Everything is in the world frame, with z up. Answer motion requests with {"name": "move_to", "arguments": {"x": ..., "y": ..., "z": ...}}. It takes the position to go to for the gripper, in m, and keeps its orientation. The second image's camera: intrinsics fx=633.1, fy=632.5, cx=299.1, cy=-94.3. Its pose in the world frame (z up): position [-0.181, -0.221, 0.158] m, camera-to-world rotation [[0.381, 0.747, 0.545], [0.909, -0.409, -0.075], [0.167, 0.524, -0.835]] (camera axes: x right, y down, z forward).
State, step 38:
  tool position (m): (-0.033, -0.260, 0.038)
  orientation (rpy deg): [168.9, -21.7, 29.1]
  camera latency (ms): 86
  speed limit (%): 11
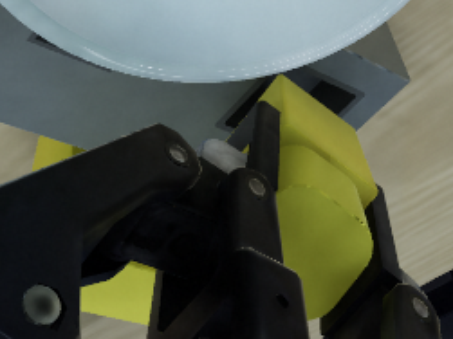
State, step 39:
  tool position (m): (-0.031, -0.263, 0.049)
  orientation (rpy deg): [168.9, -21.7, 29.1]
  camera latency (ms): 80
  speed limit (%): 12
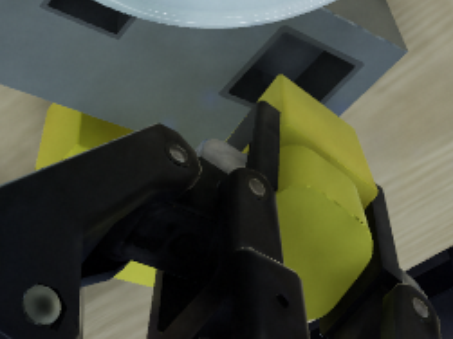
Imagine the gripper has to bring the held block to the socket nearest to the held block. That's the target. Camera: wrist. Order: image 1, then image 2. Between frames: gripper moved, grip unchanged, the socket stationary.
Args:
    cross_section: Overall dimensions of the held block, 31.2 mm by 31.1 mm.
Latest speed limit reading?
12%

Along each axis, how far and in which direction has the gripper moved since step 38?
(0.002, -0.003, 0.011)

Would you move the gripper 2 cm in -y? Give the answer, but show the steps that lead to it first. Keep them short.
Now at (-0.031, -0.263, 0.049)
Move by (0.000, -0.020, 0.000)
x: -0.031 + 0.000 = -0.031
y: -0.263 - 0.020 = -0.283
z: 0.049 + 0.000 = 0.049
=> {"name": "move_to", "arguments": {"x": -0.031, "y": -0.283, "z": 0.049}}
